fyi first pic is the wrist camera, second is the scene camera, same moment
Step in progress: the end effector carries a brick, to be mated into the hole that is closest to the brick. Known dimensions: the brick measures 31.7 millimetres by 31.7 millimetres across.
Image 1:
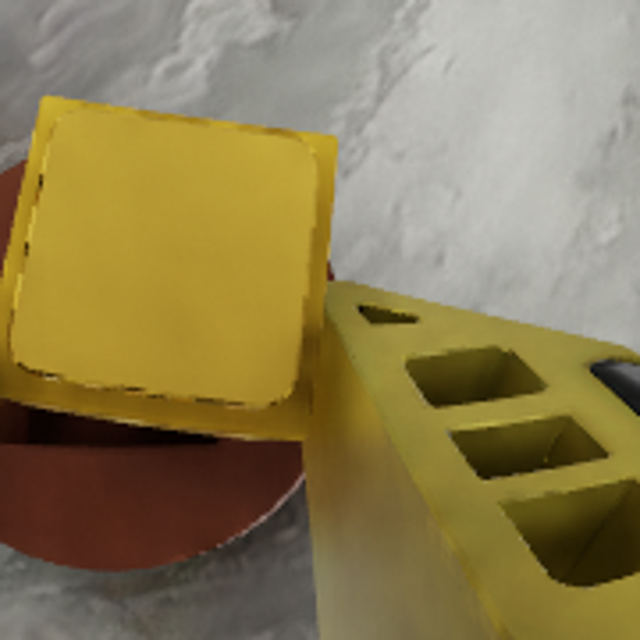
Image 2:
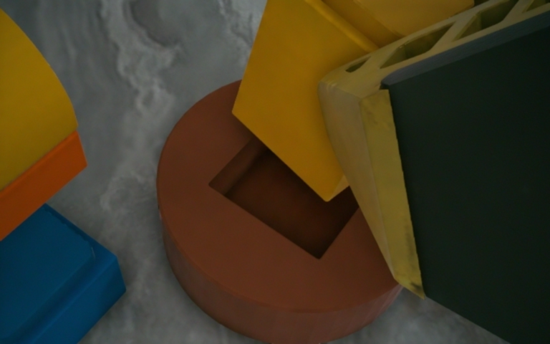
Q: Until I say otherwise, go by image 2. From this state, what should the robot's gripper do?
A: Tilt the brick's rear end 9.3° left and 7.1° to the near side, pivoting on its leading end. Turn it 9.5° counterclockwise, as seen from its rear end. Move the brick 2.2 mm left and 9.1 mm to the near side. Then slide it straight in.
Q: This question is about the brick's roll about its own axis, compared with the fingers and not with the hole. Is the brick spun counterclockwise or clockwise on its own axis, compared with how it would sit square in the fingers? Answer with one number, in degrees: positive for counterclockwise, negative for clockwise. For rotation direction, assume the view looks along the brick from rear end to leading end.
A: -9.3
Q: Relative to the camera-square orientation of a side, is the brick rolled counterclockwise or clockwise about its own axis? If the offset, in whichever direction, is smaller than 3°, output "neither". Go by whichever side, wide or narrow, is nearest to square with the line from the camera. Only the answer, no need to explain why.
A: clockwise
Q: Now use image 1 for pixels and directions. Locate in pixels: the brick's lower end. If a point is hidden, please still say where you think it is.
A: x=159, y=315
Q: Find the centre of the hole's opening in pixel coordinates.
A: x=108, y=341
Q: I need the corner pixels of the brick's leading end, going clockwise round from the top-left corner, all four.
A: x=69, y=193, x=284, y=224, x=256, y=440, x=26, y=405
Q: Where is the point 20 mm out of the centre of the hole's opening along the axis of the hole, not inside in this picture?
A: x=75, y=309
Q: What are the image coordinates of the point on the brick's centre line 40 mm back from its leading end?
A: x=168, y=259
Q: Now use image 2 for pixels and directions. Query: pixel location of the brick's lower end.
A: x=320, y=128
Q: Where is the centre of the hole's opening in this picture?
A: x=300, y=176
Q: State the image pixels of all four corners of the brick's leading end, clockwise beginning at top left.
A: x=230, y=112, x=314, y=67, x=404, y=143, x=326, y=202
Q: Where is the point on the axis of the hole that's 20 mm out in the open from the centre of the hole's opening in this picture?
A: x=311, y=126
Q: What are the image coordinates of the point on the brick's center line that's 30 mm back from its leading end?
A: x=367, y=33
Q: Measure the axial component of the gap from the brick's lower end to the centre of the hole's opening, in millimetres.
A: 8.7 mm
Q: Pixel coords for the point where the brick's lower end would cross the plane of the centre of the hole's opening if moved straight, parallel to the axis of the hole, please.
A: x=315, y=149
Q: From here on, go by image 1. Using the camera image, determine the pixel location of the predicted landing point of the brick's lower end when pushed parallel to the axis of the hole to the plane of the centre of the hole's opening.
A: x=169, y=329
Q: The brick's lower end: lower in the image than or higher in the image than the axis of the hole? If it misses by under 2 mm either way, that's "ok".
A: ok
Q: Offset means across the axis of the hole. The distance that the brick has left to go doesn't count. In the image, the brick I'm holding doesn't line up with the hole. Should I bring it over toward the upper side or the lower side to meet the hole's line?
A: lower
